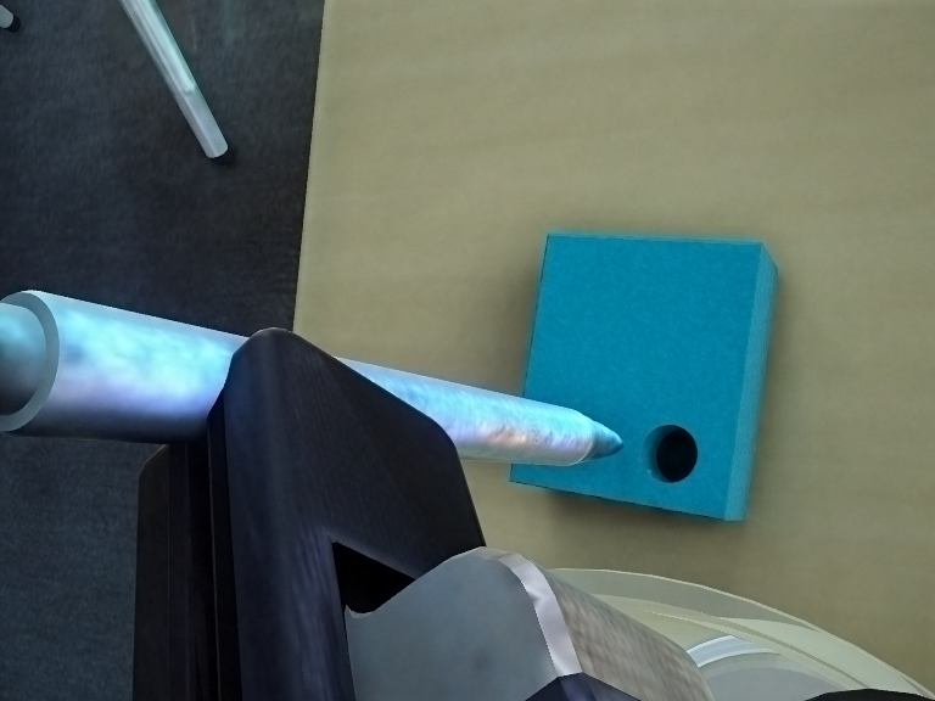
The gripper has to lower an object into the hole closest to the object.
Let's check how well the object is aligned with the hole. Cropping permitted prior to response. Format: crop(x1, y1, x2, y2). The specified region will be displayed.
crop(520, 320, 750, 550)
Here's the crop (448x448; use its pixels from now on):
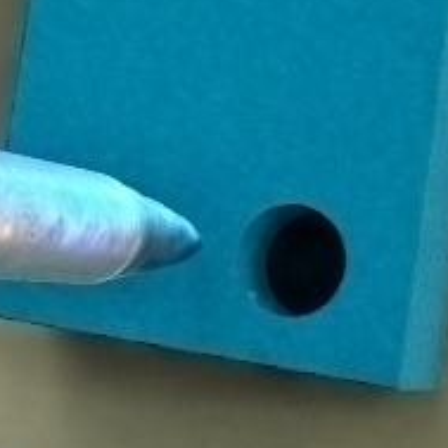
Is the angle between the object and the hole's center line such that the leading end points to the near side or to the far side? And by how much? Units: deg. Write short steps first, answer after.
Leading end at (199, 243)
30 mm back along its center line: (93, 225)
If it were straight, that would be at (90, 218)
The difference has a component of 4.5 px to the near side
At about 11.64 px/mm, that's 4.5 / 11.64 = 0.4 mm
Its tail end leans asin(0.4 / 30) = 1° that way, so its leading end points to the far side
Final answer: 1° to the far side
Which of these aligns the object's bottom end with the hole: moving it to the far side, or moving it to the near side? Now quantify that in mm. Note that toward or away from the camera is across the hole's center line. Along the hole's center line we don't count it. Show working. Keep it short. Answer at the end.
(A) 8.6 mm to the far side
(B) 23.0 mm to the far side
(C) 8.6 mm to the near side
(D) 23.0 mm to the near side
Leading end at (199, 243), hole at (290, 260)
Gap along the axis ≈ 1.3 mm
Pushed straight in, it lands at (203, 244)
Its miss has a component of 88.8 px to the far side
Scale that way ≈ 10.32 px/mm
Offset = 88.8 / 10.32 = 8.6 mm
Final answer: C
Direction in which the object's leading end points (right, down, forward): [0.43, 0.14, 0.89]
